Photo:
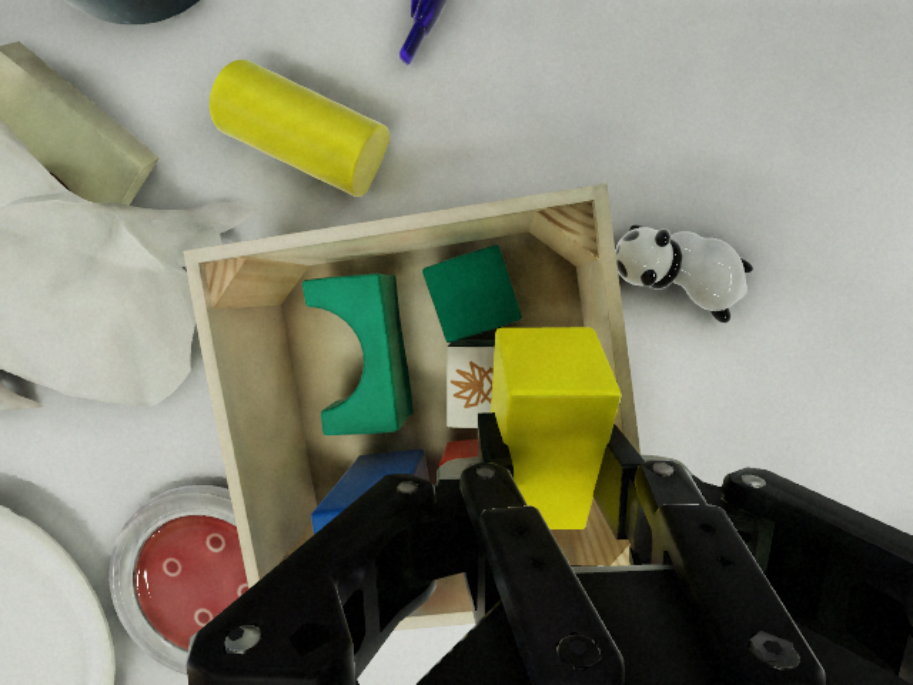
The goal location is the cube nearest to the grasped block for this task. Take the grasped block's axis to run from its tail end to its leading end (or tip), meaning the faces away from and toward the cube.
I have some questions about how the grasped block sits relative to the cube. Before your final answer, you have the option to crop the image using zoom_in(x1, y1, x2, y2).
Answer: zoom_in(350, 300, 690, 640)
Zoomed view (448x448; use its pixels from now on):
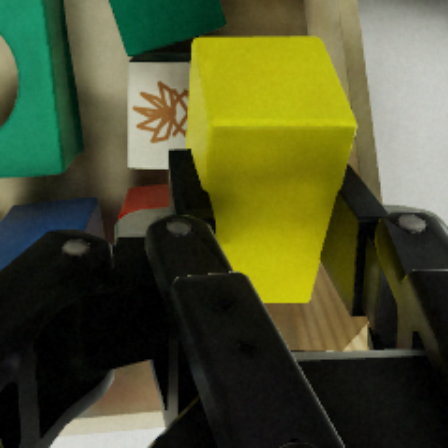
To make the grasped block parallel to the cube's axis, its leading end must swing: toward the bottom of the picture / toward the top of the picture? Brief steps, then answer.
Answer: Leading end at (244, 132)
20 mm back along its center line: (256, 195)
If it were straight, that would be at (250, 151)
The difference has a component of 47.3 px toward the bottom of the picture
At about 4.4 px/mm, that's 47.3 / 4.4 = 10.7 mm
Its tail end leans asin(10.7 / 20) = 32° that way, so its leading end points toward the top of the picture
Answer: down
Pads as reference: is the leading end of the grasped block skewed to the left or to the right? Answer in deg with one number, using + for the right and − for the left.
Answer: 0
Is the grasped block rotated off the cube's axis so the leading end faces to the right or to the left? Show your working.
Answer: Leading end at (244, 132)
20 mm back along its center line: (256, 195)
If it were straight, that would be at (250, 151)
The difference has a component of 8.0 px to the right
At about 4.53 px/mm, that's 8.0 / 4.53 = 1.8 mm
Its tail end leans asin(1.8 / 20) = 5° that way, so its leading end points to the left
Answer: left
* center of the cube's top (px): (181, 116)
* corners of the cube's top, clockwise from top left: (126, 59), (239, 62), (236, 173), (125, 169)
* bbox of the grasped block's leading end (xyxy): [181, 35, 322, 210]
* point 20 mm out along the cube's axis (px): (179, 132)
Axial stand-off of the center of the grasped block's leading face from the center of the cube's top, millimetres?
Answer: Can't tell exactly when looking along the axis: probably 10 to 30 mm. A look from the side would settle it.
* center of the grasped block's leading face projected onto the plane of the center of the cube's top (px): (240, 118)
